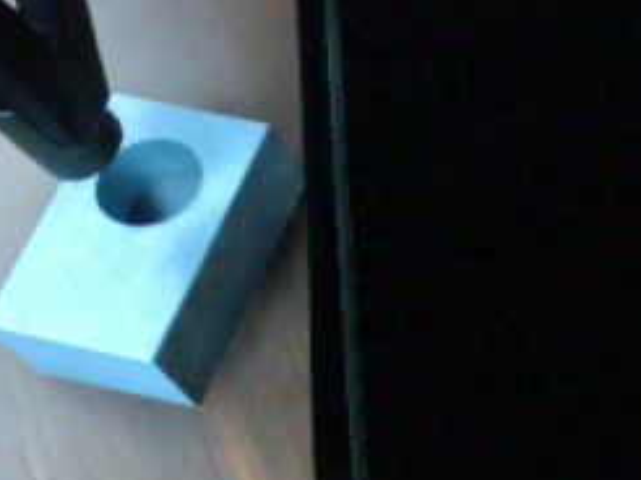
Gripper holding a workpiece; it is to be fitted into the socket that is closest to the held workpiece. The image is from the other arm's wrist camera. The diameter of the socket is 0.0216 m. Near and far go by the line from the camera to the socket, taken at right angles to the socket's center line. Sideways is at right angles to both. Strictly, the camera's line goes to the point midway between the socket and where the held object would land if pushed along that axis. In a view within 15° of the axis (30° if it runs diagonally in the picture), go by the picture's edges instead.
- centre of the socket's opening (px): (149, 181)
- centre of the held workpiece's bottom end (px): (83, 145)
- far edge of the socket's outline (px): (122, 149)
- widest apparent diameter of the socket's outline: 111 px
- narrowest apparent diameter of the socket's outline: 83 px
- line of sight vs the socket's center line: 47 degrees
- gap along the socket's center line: 18 mm
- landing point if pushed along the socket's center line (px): (134, 207)
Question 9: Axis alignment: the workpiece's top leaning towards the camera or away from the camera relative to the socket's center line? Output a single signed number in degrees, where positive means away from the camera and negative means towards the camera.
-1
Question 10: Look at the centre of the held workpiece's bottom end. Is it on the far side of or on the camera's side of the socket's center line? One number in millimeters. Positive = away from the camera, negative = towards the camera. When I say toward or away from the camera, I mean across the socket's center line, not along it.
-4
